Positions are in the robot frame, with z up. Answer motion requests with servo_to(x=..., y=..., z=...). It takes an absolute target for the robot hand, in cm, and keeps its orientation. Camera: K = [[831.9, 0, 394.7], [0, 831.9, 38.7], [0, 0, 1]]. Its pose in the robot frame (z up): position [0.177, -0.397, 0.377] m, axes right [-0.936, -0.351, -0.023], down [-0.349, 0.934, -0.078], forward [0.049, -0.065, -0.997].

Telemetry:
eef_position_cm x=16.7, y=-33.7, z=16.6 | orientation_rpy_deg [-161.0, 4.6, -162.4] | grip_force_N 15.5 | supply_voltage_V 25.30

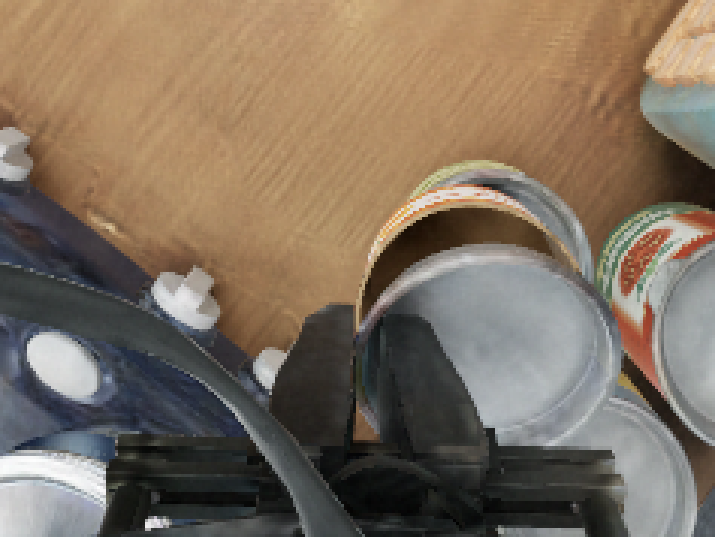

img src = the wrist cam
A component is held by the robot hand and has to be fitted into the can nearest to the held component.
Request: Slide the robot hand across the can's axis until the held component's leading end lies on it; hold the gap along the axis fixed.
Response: servo_to(x=16.8, y=-33.7, z=16.6)
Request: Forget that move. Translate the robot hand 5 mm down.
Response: servo_to(x=16.7, y=-33.7, z=16.1)
